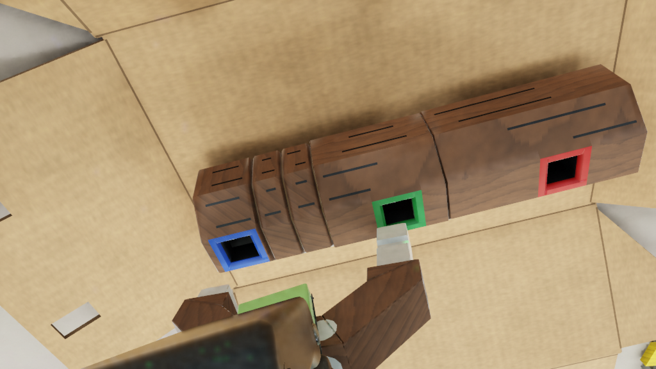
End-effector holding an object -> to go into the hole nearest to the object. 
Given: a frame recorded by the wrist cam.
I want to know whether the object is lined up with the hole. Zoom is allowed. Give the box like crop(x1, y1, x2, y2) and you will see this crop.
crop(290, 120, 490, 320)
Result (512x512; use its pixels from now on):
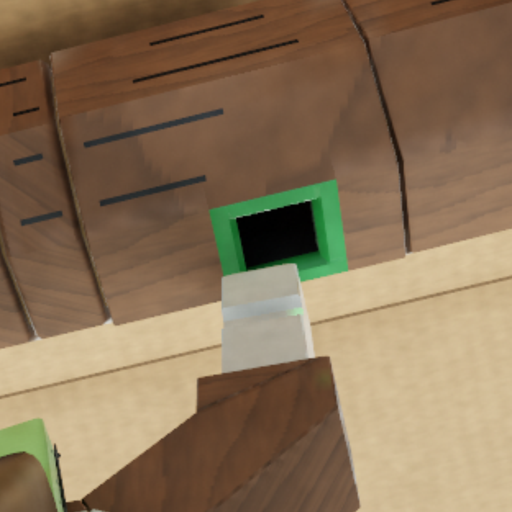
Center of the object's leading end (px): (265, 291)
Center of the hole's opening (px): (280, 241)
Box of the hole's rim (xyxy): [232, 200, 325, 281]
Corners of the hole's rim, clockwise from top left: (232, 220), (317, 200), (325, 261), (245, 281)
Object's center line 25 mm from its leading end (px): (271, 377)
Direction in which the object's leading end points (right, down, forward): [0.10, -0.39, 0.91]
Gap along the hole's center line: 8.1 mm
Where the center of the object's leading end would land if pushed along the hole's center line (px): (254, 258)
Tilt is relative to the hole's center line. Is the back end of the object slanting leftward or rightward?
It slants leftward.
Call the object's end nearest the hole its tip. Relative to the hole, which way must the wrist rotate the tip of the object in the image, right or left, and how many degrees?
Left, 6 degrees
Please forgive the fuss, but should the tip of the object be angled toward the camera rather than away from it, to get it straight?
Yes
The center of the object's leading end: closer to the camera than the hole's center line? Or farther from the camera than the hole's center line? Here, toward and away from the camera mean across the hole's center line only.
Farther
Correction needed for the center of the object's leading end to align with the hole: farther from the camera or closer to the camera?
Closer
